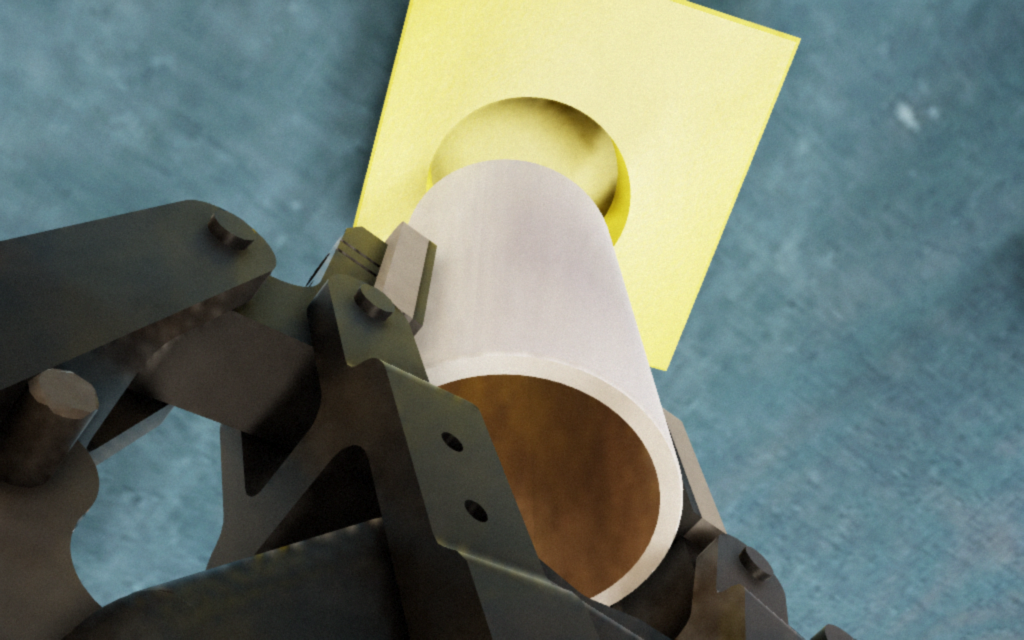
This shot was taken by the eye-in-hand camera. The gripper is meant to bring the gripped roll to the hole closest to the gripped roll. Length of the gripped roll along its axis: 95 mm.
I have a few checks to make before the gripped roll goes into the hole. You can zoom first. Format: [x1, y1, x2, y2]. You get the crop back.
[240, 70, 780, 610]
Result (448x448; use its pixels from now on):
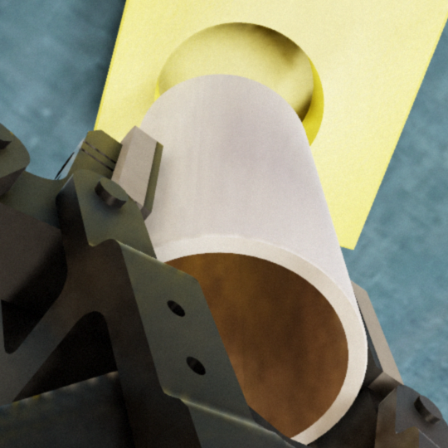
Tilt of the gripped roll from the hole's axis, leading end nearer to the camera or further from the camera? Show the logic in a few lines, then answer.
If it were straight, the gripped roll would be seen about 19° from end-on
It's seen about 20° from end-on
Its rear end leans 20 - 19 = 1° further from the camera, so its leading end points nearer to the camera
=> Nearer
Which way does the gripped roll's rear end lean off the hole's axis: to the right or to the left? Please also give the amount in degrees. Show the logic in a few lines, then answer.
Leading end at (222, 154)
50 mm back along its center line: (222, 236)
If it were straight, that would be at (229, 228)
The difference has a component of 7.3 px to the left
At about 4.63 px/mm, that's 7.3 / 4.63 = 1.6 mm
Its rear end leans asin(1.6 / 50) = 2° that way, so its leading end points to the right
=> Left, 2°
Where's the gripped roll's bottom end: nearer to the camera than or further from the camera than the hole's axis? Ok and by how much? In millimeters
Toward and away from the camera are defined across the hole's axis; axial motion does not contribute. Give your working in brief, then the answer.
Leading end at (222, 154), hole at (239, 104)
Gap along the axis ≈ 29.9 mm
Pushed straight in, it lands at (220, 124)
Its miss has a component of 16.6 px further from the camera
Scale that way ≈ 3.14 px/mm
Offset = 16.6 / 3.14 = 5.3 mm
=> Further, 5.3 mm
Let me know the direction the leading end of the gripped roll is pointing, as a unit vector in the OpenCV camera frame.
[0.00, -0.41, 0.91]
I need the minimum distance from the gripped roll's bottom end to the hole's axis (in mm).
8.6 mm
